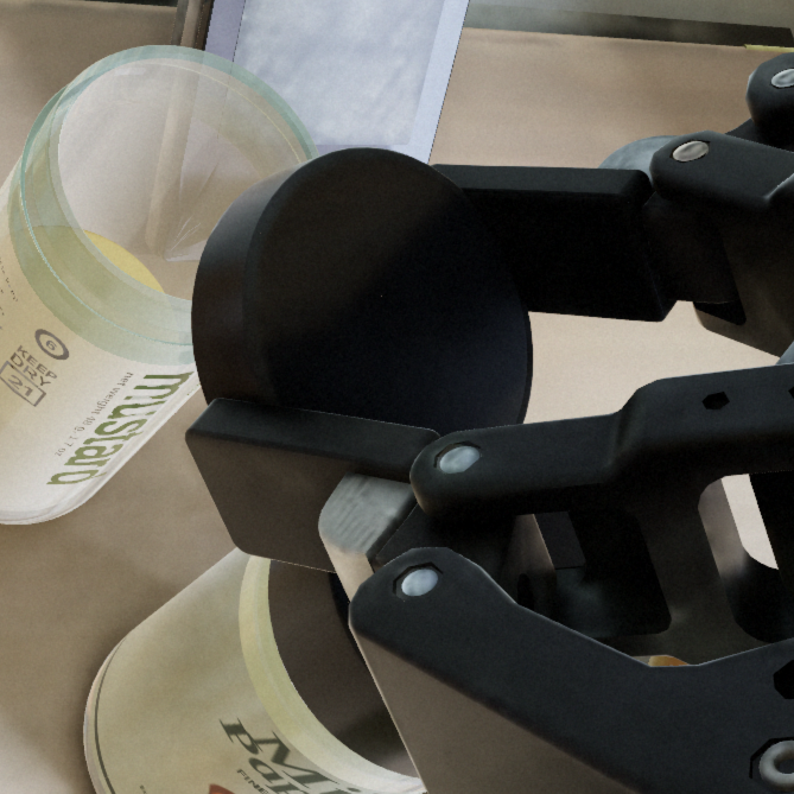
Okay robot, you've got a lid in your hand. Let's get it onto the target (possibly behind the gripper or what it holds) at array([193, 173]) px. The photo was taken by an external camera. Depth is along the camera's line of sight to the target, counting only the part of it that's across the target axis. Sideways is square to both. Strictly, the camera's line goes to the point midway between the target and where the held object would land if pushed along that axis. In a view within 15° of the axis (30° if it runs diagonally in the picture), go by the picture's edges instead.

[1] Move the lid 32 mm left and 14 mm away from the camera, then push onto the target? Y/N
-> No. Swing the lid's upper end 16.1° left, pivoting on its leading end. Then make that move, and guide it straight on.
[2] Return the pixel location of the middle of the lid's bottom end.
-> x=342, y=342
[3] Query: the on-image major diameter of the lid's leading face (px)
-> 366 px
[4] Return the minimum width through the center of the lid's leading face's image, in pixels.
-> 281 px
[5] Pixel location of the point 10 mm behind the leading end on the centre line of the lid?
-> x=387, y=329
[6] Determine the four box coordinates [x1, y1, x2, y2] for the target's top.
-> [47, 41, 330, 314]
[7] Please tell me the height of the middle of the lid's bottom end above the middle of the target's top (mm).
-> 14 mm
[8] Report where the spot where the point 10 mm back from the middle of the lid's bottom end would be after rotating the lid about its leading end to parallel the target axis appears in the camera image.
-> x=373, y=314
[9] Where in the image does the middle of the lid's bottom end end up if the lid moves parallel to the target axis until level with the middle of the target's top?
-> x=302, y=379
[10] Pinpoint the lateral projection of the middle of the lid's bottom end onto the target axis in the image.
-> x=227, y=129
